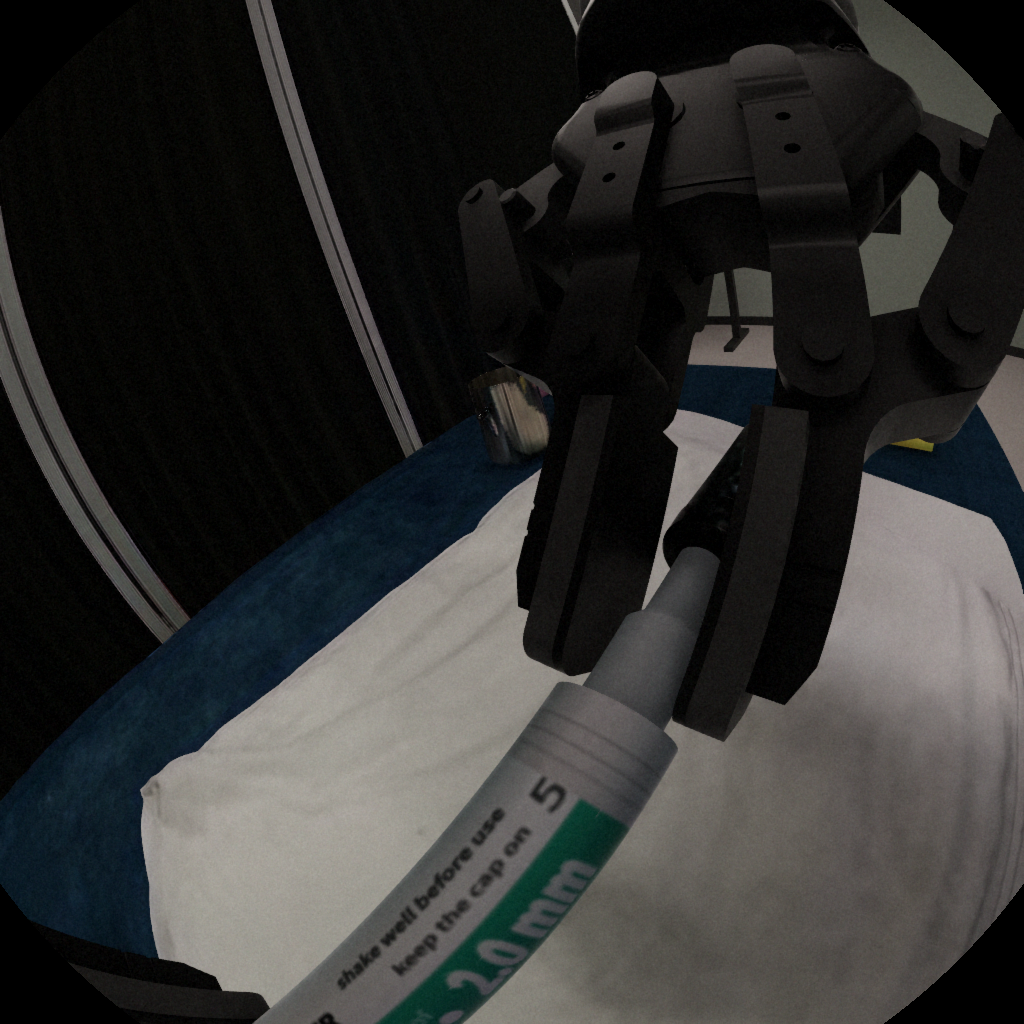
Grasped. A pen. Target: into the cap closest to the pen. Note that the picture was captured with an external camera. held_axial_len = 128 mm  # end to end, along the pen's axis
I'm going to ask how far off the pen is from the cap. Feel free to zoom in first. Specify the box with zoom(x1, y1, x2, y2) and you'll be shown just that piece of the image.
zoom(580, 380, 920, 720)
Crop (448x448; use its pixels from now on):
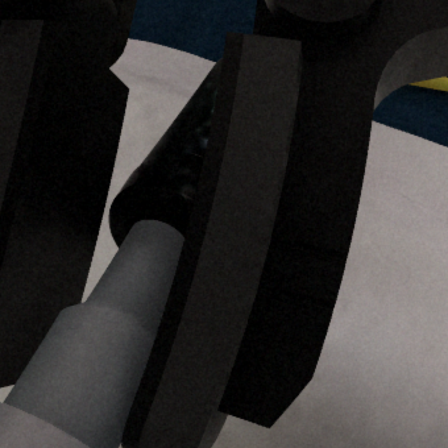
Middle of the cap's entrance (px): [165, 238]
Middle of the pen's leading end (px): [179, 198]
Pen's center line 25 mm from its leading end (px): [82, 388]
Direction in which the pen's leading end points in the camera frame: [0.58, -0.67, 0.46]
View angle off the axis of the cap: 46°
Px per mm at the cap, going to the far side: 5.7
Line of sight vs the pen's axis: 50°
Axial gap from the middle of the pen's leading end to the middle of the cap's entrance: 1.1 mm
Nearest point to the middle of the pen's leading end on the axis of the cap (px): [162, 243]
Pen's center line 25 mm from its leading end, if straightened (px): [78, 367]
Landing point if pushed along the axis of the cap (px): [182, 192]
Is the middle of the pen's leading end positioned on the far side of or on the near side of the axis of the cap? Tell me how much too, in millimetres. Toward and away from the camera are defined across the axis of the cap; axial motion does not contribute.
Near side, 7.8 mm
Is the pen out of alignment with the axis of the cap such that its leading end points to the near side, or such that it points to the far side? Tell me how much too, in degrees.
Near side, 8°
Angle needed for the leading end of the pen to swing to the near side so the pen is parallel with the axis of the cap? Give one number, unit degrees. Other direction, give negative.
-8
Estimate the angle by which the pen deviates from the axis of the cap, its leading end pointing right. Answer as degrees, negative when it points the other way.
-3
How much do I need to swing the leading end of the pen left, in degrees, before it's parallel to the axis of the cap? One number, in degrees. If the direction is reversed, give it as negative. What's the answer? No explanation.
-3
